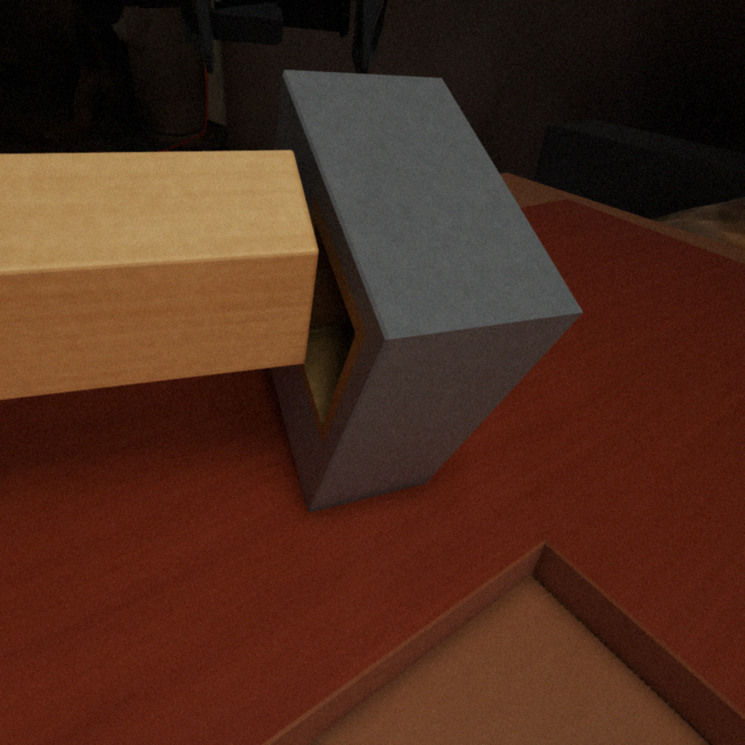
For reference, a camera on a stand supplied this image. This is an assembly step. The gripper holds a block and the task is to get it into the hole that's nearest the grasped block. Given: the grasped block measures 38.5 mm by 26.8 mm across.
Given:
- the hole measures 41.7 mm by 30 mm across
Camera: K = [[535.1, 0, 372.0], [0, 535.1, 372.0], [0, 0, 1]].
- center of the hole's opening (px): (319, 332)
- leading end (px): (300, 266)
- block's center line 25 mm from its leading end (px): (178, 274)
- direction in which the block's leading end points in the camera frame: [0.96, -0.12, 0.27]
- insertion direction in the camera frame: [0.92, -0.15, 0.36]
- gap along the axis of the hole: 5 mm
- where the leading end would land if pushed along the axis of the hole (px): (322, 264)
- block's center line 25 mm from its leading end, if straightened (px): (178, 276)

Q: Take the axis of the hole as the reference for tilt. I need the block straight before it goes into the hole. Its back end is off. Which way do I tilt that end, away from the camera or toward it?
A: Toward the camera.

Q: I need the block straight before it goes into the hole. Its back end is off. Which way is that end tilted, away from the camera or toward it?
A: Away from the camera.

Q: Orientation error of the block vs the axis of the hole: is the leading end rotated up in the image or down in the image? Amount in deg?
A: 1° down

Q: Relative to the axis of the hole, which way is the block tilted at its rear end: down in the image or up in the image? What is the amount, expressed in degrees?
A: 1° up

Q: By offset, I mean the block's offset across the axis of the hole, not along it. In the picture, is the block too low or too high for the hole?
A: It's too high in the picture.

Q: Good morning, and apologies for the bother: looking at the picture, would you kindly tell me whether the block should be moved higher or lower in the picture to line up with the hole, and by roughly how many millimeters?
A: Lower, by 15 mm

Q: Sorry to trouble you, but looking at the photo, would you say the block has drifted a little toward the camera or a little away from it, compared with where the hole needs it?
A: toward

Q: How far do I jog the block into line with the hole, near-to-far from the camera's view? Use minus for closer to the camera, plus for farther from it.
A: +9 mm
